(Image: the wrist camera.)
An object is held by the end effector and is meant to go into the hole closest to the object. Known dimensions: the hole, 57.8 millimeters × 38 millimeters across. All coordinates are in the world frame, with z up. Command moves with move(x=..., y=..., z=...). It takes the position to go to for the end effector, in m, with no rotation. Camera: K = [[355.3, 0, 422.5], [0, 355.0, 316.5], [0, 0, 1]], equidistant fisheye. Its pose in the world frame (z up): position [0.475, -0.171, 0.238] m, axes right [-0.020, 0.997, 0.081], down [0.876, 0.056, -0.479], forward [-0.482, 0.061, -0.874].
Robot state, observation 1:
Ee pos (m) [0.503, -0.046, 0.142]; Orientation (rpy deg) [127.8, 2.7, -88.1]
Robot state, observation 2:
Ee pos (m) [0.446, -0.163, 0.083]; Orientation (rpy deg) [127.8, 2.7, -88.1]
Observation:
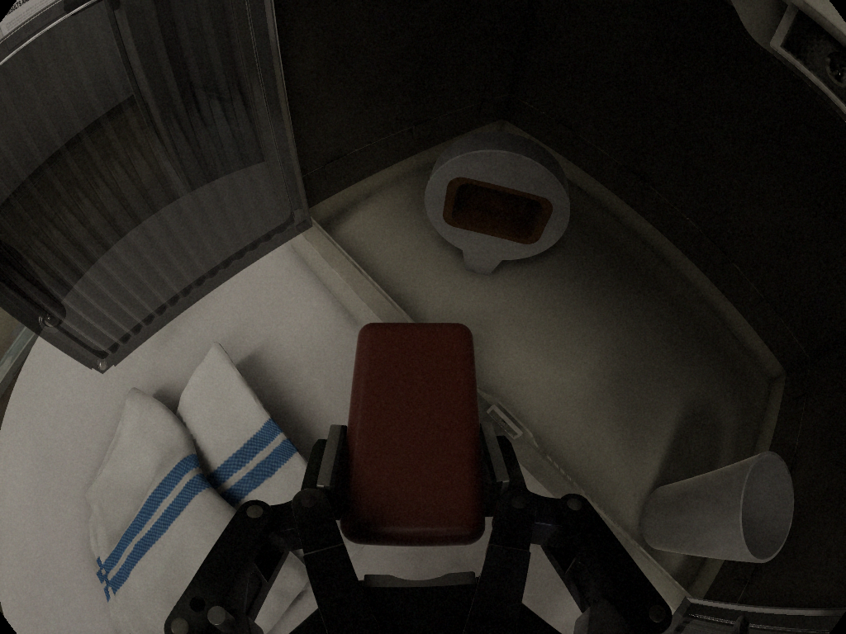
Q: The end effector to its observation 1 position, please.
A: move(x=0.503, y=-0.046, z=0.142)
